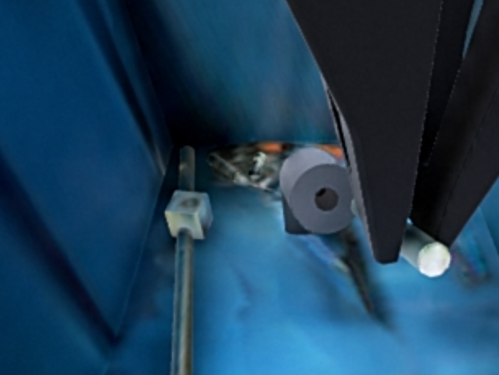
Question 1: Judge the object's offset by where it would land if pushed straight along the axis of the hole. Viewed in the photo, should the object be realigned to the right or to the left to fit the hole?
Left
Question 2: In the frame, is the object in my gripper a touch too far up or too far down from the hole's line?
up
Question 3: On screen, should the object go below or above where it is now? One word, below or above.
below
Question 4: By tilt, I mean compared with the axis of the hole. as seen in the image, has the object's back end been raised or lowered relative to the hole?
it's been raised.
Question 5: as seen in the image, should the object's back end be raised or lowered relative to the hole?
it should be lowered.
